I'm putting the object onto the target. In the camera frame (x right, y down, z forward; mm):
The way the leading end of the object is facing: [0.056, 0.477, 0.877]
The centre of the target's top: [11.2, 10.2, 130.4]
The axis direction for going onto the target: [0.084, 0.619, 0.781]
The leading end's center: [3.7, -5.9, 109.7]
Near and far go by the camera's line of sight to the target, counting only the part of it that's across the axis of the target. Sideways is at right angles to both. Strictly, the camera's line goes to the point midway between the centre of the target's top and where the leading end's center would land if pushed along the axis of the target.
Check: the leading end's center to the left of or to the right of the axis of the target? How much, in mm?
5 mm left
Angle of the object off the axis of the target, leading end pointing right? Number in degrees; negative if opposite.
-1.5
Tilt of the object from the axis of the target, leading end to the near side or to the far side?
far side
